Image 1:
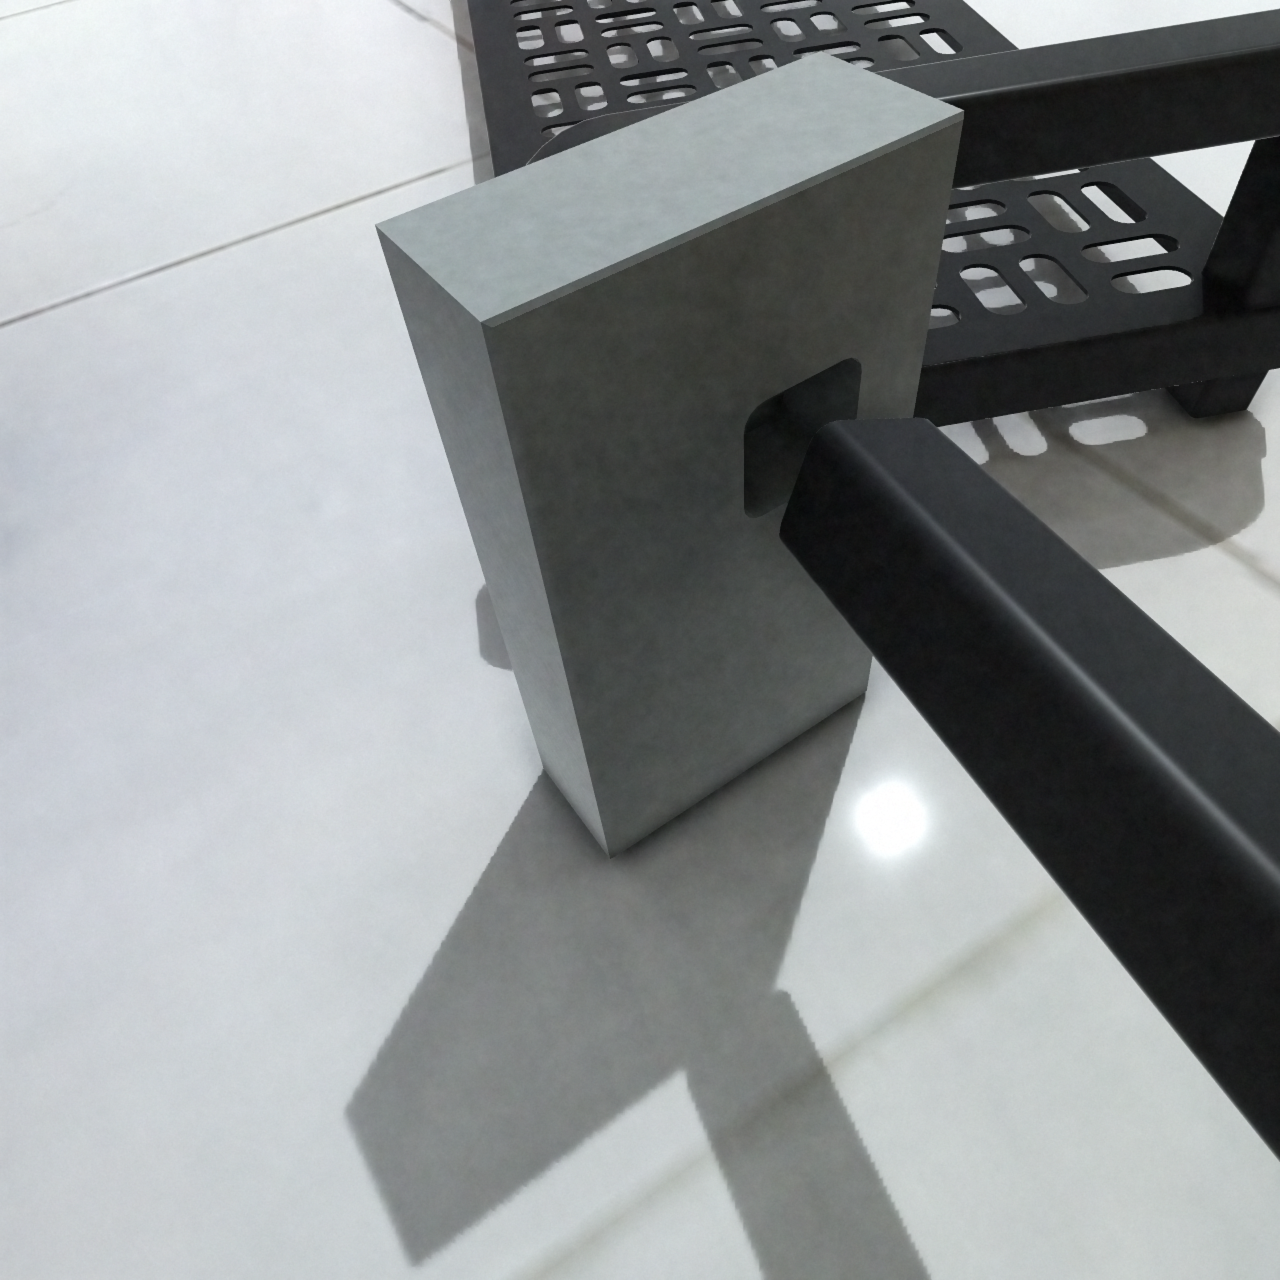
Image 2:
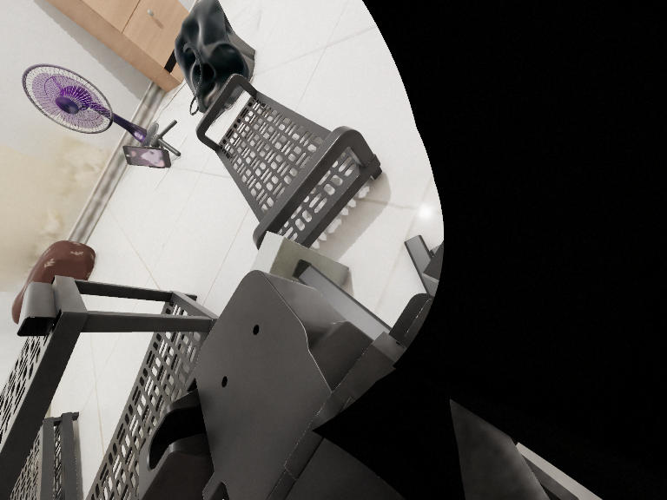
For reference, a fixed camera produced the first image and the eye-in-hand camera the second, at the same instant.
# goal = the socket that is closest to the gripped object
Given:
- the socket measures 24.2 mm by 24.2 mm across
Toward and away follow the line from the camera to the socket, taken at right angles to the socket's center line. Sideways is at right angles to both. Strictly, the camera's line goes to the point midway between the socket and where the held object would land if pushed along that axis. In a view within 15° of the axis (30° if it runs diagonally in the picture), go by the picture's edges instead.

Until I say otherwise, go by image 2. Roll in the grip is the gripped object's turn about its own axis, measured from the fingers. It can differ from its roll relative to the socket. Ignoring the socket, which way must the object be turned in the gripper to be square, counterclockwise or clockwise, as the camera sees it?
It must be turned counterclockwise in the gripper.

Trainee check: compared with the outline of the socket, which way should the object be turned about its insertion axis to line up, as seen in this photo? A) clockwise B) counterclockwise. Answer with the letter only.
B

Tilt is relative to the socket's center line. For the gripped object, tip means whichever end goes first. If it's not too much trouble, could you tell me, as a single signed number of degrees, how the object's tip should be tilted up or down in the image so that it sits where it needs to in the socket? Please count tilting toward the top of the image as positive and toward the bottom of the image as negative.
-11°

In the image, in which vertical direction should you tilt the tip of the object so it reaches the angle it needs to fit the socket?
Down

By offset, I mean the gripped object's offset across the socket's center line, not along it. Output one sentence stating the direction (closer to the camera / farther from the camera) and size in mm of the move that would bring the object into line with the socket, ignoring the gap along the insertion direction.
Move it 2.3 mm farther from the camera.

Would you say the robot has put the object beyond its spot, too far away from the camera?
No

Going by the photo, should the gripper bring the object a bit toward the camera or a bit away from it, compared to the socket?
A bit away from the camera, 2.3 mm.

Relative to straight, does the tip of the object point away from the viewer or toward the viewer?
away

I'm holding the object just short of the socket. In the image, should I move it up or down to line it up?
up

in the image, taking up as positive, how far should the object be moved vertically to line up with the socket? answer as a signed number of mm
+2.4 mm

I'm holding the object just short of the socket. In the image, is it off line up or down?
down
